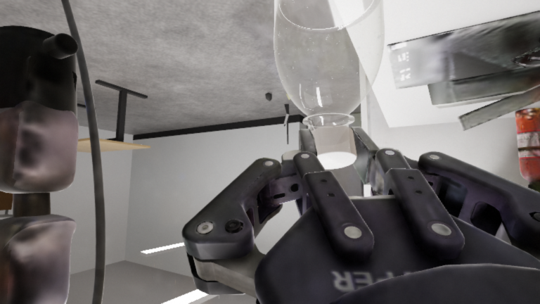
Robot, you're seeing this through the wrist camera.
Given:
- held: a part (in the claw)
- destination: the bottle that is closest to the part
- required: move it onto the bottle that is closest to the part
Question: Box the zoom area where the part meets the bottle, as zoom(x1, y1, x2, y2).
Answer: zoom(270, 80, 370, 180)
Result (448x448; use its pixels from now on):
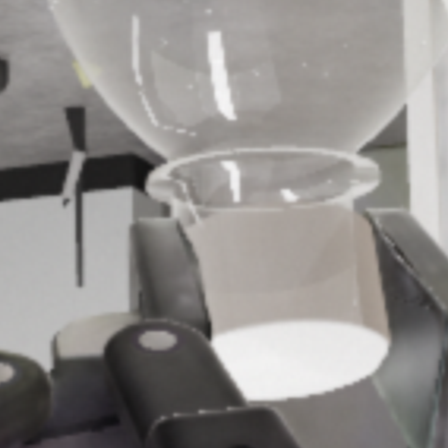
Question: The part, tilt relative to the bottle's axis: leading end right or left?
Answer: Left
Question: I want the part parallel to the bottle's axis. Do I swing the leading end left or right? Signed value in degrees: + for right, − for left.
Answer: 5
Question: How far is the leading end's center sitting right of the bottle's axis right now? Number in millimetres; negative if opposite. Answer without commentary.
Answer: 1
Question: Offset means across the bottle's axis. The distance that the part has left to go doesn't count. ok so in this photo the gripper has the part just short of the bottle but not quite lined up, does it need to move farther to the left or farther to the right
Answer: farther to the left
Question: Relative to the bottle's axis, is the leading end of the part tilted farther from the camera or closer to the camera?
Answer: Farther
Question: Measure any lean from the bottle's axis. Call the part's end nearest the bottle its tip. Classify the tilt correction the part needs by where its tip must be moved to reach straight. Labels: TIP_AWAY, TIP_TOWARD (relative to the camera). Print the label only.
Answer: TIP_TOWARD
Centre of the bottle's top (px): (260, 190)
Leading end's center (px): (268, 250)
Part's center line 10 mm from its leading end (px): (275, 313)
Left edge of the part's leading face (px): (165, 262)
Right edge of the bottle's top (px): (379, 186)
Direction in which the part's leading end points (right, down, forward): [-0.02, -0.91, 0.40]
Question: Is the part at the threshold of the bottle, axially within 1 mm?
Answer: No
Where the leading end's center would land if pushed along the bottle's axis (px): (267, 190)
